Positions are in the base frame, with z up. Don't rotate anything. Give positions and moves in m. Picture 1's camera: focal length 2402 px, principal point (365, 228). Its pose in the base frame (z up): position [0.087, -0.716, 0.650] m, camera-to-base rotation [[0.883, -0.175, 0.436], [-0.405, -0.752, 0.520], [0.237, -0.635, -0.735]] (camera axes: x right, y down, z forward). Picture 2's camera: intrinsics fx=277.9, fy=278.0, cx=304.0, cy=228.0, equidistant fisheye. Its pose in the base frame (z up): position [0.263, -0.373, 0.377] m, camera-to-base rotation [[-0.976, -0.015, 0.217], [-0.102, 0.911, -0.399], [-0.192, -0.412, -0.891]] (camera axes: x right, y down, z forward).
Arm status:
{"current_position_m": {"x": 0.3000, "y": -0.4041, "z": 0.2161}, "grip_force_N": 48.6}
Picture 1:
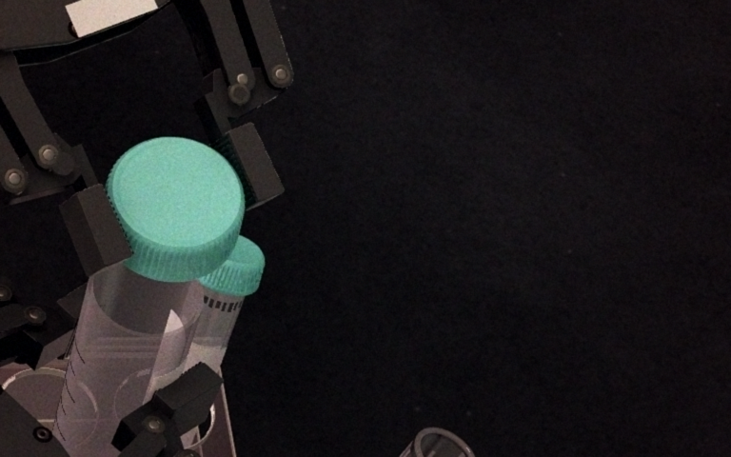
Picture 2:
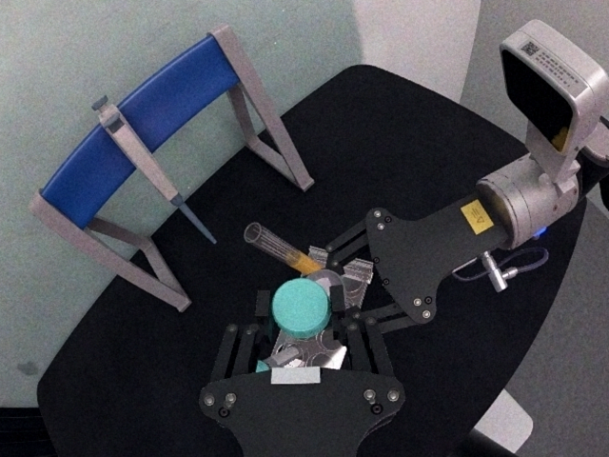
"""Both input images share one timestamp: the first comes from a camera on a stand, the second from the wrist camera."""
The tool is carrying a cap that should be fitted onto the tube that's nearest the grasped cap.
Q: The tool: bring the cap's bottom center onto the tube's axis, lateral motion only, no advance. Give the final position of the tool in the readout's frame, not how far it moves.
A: {"x": 0.2895, "y": -0.4186, "z": 0.2161}
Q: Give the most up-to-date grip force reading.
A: 48.6 N
